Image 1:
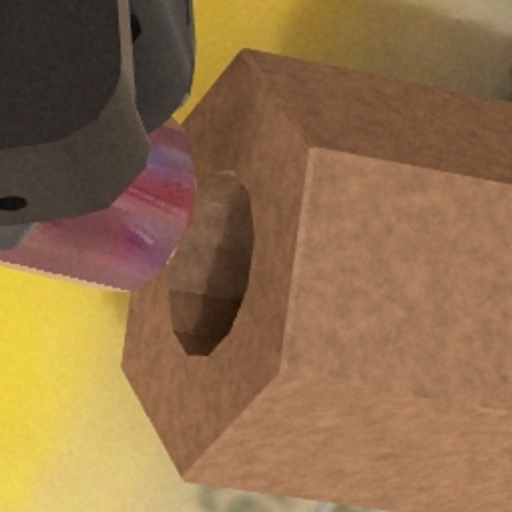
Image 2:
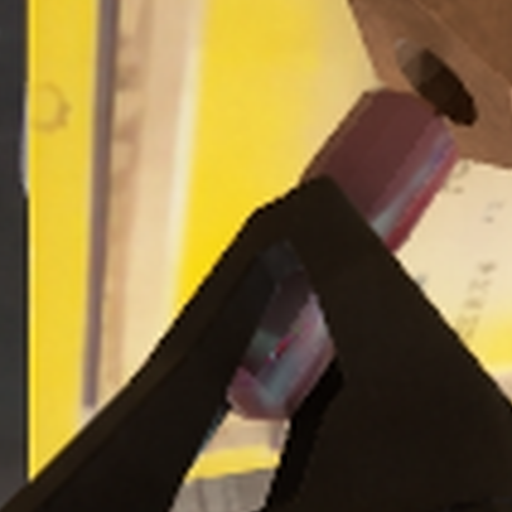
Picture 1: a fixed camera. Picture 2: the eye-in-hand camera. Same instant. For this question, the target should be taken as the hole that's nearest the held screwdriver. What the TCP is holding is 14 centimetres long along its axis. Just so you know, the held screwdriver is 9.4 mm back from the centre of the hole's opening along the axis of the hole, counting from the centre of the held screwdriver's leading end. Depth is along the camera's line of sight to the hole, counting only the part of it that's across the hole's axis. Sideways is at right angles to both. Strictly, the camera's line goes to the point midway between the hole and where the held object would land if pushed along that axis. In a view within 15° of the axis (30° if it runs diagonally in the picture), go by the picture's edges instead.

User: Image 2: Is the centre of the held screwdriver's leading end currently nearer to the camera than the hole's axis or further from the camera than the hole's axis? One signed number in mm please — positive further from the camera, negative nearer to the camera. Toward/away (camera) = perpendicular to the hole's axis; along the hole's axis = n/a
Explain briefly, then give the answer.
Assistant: Image 2: leading end at x=419, y=114, hole at x=434, y=83
Image 1: leading end at x=163, y=207, hole at x=210, y=263
Let g be the gap along the axis, d the offset away from image 2's camera, and s the offset downward in image 2
s ≈ 2.2 mm
In image 2 it looks 5.9 mm out along the axis: 0.93 g + 0.38 d = 5.9
In image 1 it looks -5.2 mm across the axis (down is positive): 0.85 d + 0.52 s = -5.2
Solving: g = 9.4 mm, d = -7.5 mm
Answer: -7.5

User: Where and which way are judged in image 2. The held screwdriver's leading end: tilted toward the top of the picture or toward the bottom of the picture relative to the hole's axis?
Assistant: up

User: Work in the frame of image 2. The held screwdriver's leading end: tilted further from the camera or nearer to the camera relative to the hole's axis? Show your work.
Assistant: If it were straight, the held screwdriver would be seen about 70° from end-on
It's seen about 61° from end-on
Its tail end leans 70 - 61 = 9° nearer to the camera, so its leading end points further from the camera
Answer: further
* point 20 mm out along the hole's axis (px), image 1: x=46, y=234
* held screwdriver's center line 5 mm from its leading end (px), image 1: x=126, y=197
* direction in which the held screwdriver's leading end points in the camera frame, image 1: [0.76, 0.19, 0.62]
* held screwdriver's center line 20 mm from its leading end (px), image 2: x=358, y=200
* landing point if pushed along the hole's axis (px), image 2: x=453, y=81
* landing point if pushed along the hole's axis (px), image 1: x=239, y=220
